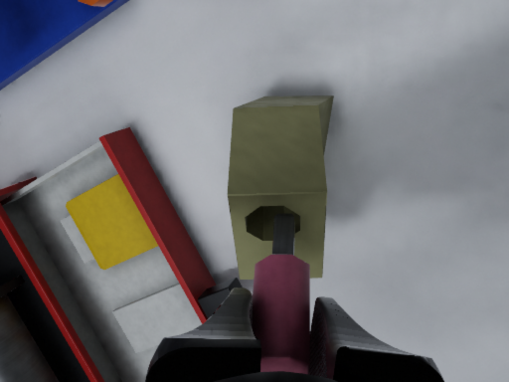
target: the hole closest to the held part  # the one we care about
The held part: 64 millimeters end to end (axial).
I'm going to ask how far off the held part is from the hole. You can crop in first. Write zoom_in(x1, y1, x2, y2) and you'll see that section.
zoom_in(160, 150, 390, 380)
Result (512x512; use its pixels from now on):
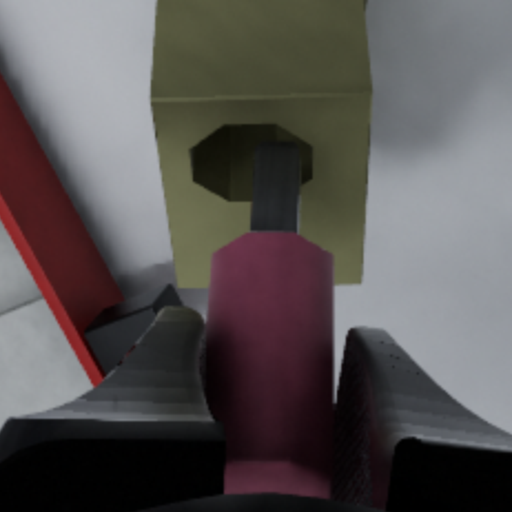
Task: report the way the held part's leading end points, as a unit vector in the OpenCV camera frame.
[0.07, -0.75, 0.66]
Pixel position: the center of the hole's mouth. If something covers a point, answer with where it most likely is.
(251, 164)
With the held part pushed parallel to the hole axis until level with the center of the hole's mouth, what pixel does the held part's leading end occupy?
(278, 149)
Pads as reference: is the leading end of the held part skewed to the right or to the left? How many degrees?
0°
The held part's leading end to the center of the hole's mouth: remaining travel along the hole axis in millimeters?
0.2 mm
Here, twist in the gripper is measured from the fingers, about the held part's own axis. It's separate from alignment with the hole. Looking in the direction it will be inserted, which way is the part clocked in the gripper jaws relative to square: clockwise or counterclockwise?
Counterclockwise
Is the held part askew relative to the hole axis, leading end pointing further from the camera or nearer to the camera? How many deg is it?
Nearer, 1°
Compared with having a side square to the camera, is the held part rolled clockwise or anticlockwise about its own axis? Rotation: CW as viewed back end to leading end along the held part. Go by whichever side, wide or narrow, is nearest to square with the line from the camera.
Anticlockwise
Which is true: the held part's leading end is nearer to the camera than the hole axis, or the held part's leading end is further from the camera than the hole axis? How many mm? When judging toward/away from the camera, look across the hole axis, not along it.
Nearer, 4.1 mm
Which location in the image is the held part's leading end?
(278, 150)
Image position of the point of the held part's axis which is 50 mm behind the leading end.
(268, 405)
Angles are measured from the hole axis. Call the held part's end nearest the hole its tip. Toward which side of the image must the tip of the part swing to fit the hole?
Left
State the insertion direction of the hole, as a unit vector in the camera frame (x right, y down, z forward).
[0.02, -0.73, 0.68]
